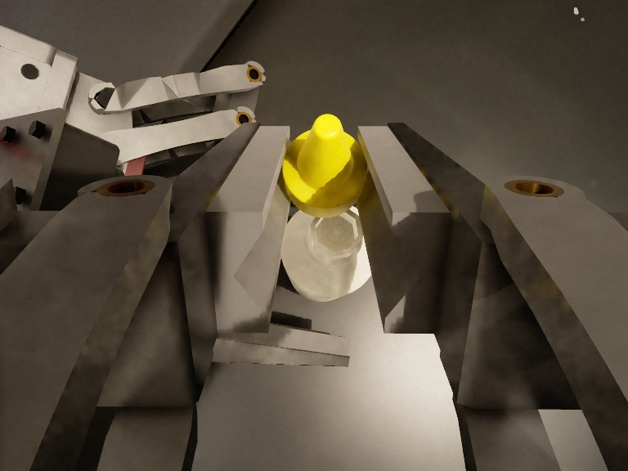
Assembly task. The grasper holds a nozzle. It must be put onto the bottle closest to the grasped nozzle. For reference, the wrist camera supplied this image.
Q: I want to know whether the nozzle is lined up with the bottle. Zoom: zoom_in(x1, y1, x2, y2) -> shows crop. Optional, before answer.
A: zoom_in(240, 80, 470, 310)
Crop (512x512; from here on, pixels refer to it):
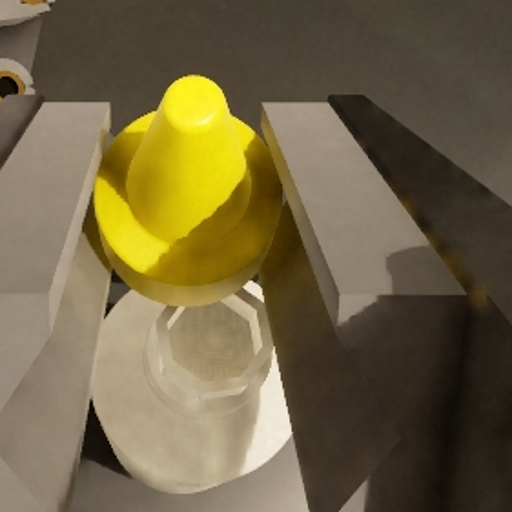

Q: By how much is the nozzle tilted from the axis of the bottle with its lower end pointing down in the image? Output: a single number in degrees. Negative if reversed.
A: 2

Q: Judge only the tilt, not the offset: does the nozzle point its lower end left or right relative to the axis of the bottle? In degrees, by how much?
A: 1 degree right

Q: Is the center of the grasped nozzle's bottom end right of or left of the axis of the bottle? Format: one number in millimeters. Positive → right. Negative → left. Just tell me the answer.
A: -4.2

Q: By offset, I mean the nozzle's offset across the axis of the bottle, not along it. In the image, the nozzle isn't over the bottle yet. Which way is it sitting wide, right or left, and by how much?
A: Left, 4.2 mm

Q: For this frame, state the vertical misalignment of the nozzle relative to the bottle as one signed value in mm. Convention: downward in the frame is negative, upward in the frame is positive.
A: +10.4 mm
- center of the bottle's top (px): [214, 334]
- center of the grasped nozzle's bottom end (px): [186, 224]
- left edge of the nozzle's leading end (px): [99, 224]
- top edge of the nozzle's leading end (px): [185, 143]
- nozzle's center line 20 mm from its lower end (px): [190, 162]
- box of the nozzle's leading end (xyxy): [99, 143, 272, 308]
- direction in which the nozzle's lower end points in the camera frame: [0.00, 0.19, 0.98]
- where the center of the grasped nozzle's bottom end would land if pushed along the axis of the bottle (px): [181, 254]
